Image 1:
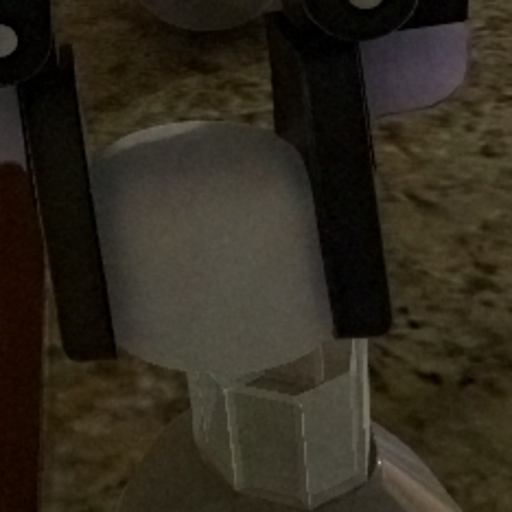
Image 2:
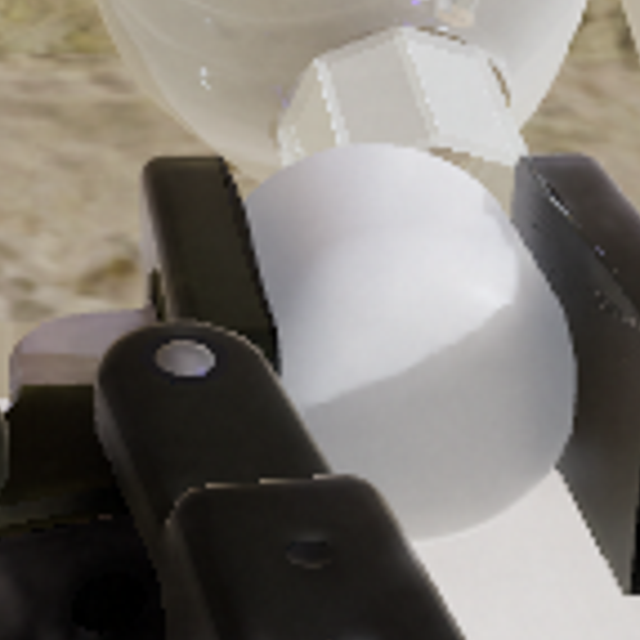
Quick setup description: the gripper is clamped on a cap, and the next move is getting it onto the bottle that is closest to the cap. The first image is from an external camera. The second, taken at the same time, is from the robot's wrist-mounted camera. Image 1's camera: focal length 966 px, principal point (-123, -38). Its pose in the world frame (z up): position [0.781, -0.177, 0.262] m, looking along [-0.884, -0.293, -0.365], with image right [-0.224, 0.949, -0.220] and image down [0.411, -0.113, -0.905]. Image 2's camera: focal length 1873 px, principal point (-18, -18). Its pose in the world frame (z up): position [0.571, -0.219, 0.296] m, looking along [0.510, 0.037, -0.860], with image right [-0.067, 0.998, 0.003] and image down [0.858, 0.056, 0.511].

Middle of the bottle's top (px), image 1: (272, 334)
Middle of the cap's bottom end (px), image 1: (215, 314)
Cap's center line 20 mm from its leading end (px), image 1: (193, 168)
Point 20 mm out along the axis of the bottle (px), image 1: (261, 211)
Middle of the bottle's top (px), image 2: (432, 235)
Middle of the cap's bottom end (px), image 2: (364, 290)
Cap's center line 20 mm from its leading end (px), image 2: (411, 395)
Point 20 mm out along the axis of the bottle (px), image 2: (482, 386)
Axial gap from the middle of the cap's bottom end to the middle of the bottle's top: 6 mm
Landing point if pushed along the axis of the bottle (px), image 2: (353, 251)
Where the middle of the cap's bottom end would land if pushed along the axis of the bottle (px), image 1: (219, 347)
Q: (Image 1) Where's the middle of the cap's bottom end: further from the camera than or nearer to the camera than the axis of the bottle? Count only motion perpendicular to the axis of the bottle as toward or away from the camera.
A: Nearer
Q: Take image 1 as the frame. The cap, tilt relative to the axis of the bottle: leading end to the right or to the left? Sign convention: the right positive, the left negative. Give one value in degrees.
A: 2
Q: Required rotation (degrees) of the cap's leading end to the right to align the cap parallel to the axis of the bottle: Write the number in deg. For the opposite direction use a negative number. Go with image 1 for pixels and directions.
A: -2
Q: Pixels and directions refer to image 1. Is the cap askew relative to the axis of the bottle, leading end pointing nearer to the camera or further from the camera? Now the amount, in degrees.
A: Nearer, 15 degrees
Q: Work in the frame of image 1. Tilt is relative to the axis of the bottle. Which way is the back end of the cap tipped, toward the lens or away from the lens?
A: Away from the lens
